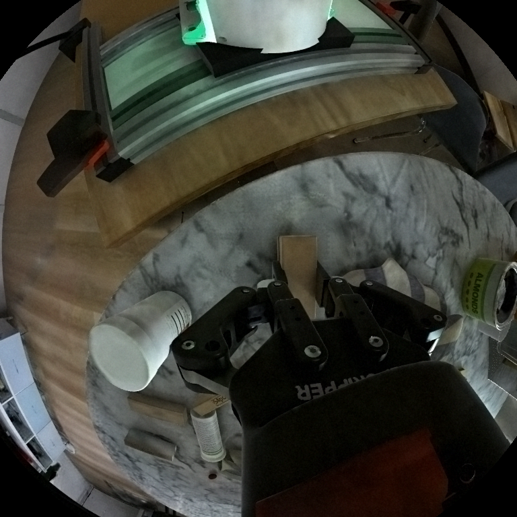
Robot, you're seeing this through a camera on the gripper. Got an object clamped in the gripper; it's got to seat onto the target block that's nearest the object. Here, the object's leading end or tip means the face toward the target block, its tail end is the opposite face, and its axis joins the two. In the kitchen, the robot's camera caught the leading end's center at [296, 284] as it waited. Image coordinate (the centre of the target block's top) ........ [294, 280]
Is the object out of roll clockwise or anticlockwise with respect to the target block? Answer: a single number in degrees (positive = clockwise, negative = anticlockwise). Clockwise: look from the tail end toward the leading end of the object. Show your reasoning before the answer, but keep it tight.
Across its leading end, its midline runs from [280, 285] to [311, 283]
Matched to the target block, that would run from [280, 285] to [311, 283]
So it's rolled about 0°
Answer: 0
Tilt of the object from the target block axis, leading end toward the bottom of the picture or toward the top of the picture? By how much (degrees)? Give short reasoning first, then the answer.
Leading end at [296, 284]
10 mm back along its center line: [298, 288]
If it were straight, that would be at [298, 287]
The difference has a component of 0.8 px toward the bottom of the picture
At about 1.35 px/mm, that's 0.8 / 1.35 = 0.6 mm
Its tail end leans asin(0.6 / 10) = 3° that way, so its leading end points toward the top of the picture
Answer: 3 degrees up
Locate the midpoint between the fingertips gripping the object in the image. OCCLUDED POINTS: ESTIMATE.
[294, 271]
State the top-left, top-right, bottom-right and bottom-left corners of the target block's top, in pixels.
[278, 235], [308, 235], [308, 322], [279, 323]
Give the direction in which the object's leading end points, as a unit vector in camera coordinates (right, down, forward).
[-0.03, -0.15, 0.99]
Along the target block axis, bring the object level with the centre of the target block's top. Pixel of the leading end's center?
[293, 281]
